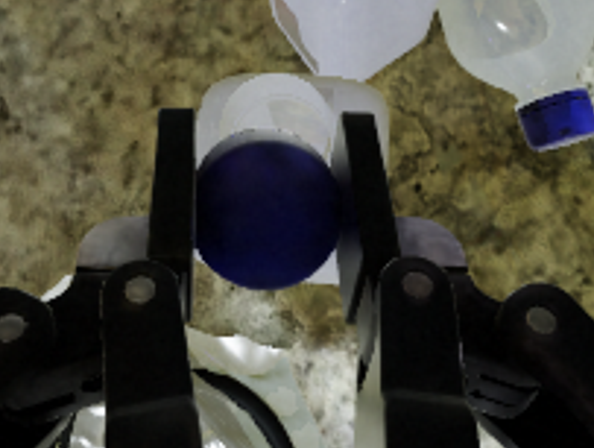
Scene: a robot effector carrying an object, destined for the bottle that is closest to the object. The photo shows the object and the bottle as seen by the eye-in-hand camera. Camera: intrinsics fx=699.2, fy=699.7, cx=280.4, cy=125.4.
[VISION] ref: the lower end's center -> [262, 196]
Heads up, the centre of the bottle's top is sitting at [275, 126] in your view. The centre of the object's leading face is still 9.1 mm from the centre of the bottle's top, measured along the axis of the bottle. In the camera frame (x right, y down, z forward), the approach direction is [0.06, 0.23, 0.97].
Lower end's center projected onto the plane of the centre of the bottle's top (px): [266, 201]
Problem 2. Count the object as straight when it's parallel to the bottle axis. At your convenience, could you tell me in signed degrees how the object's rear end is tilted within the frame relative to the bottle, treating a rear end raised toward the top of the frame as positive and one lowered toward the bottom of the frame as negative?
-23°
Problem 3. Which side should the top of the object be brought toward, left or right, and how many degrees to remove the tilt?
Left, 8°
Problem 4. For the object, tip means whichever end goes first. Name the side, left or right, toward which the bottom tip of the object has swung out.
left
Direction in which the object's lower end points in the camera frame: [-0.08, -0.17, 0.98]
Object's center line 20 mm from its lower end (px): [267, 225]
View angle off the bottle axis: 14°
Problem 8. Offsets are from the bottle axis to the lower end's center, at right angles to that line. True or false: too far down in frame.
True
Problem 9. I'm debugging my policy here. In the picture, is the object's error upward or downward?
Downward
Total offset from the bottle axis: 17.9 mm
